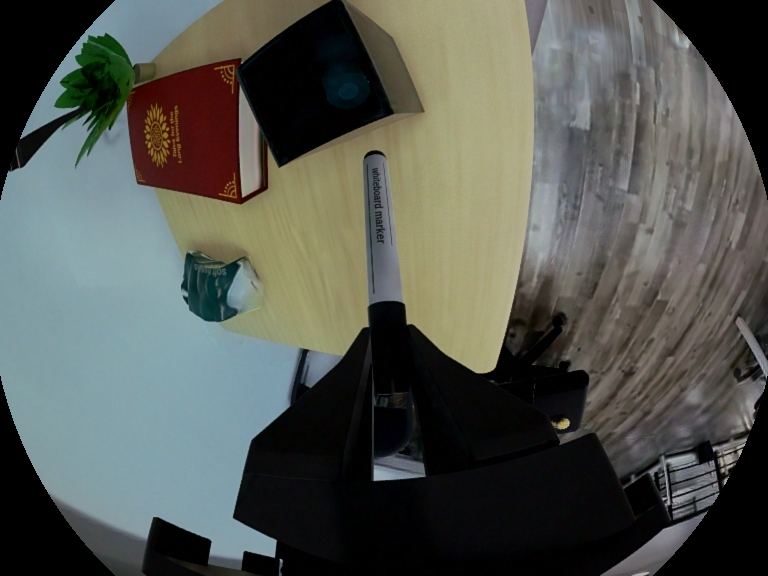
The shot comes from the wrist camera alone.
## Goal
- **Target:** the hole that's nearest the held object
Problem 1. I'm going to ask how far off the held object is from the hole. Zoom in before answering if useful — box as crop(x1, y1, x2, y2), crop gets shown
crop(310, 50, 510, 250)
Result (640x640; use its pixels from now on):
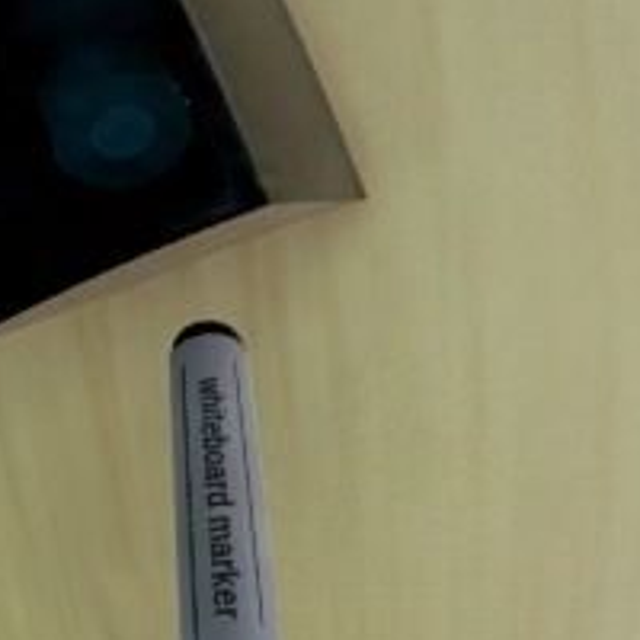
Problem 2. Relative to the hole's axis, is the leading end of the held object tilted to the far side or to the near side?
far side
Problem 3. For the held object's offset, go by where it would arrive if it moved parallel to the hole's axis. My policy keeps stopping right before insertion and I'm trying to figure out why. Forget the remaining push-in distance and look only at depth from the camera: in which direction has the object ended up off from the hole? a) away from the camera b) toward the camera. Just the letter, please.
a
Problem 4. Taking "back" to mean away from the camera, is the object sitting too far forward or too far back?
too far back
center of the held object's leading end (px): (207, 344)
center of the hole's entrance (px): (122, 132)
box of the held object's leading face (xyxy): [171, 317, 243, 370]
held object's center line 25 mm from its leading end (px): (213, 425)
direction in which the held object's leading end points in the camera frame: [-0.07, -0.91, 0.40]
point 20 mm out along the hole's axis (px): (137, 165)
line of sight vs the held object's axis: 39°
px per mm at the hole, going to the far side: 3.0
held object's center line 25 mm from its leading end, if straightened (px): (240, 428)
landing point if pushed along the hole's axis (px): (127, 151)
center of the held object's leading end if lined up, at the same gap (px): (203, 322)
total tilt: 12°
